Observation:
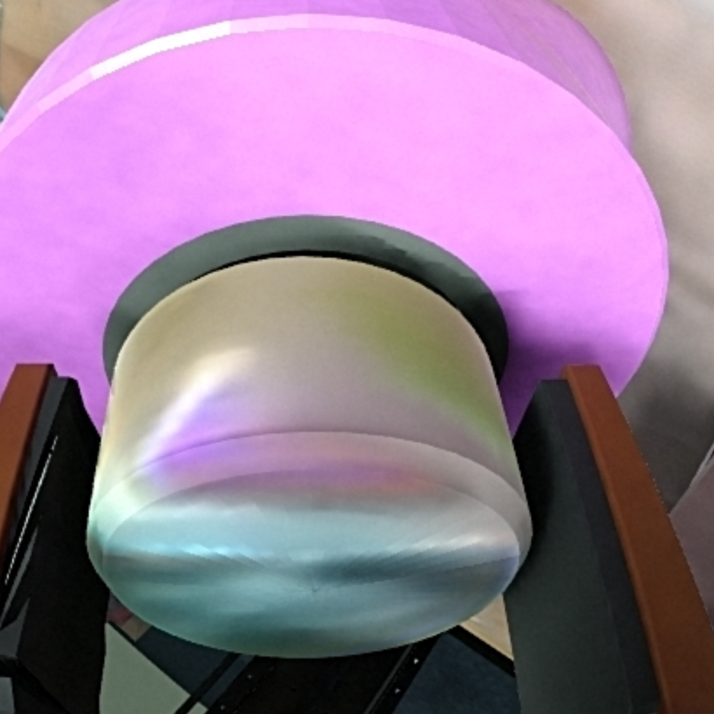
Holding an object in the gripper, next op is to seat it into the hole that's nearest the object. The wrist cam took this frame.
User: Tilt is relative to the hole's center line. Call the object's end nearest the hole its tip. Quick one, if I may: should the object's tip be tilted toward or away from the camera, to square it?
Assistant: Toward

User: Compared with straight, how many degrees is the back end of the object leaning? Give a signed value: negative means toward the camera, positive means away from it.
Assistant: -7°

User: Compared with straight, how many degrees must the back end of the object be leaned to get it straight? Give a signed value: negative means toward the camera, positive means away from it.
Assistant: +7°

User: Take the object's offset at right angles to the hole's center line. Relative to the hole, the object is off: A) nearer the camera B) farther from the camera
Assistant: A
